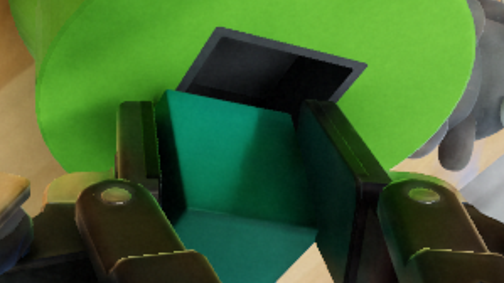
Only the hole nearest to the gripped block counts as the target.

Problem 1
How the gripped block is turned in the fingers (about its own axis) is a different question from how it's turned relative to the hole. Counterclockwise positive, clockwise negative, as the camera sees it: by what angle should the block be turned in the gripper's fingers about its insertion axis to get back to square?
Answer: 18°
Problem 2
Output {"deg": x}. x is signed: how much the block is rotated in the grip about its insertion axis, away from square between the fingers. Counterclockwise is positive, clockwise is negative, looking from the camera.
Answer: {"deg": -18}
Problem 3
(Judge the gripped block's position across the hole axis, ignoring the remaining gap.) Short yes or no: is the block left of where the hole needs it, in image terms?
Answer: Yes
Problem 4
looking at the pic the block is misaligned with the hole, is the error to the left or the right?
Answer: to the left
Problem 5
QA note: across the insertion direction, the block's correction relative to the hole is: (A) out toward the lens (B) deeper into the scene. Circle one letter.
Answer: A
